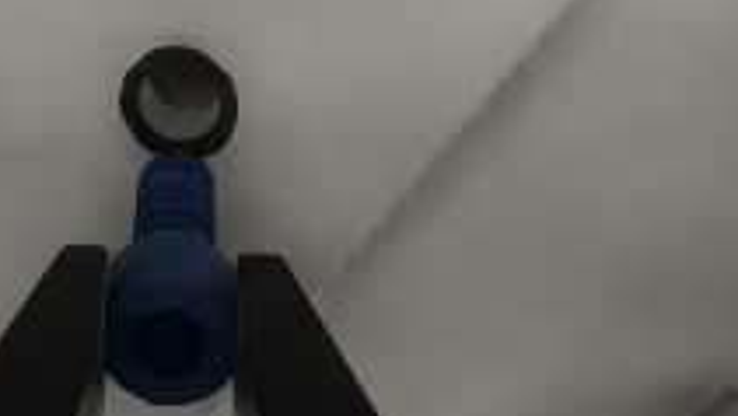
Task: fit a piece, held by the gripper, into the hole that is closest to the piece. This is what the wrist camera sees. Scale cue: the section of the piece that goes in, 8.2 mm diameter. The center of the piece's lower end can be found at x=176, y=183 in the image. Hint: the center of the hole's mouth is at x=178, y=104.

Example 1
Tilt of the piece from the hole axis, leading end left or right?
left
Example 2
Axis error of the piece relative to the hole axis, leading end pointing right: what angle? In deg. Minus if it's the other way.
-5
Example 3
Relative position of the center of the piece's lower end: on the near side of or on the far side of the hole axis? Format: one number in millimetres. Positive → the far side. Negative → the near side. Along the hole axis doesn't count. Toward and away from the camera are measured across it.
8
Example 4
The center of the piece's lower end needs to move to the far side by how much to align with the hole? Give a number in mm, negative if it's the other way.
-8
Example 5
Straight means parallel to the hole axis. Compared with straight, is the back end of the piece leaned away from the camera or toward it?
Away from the camera
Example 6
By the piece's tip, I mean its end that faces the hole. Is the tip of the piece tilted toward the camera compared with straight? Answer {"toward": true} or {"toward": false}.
{"toward": true}
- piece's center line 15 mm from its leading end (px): x=172, y=260
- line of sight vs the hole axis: 21°
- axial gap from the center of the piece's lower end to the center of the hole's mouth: 3 mm
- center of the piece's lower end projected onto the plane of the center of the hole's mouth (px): x=178, y=173
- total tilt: 7°
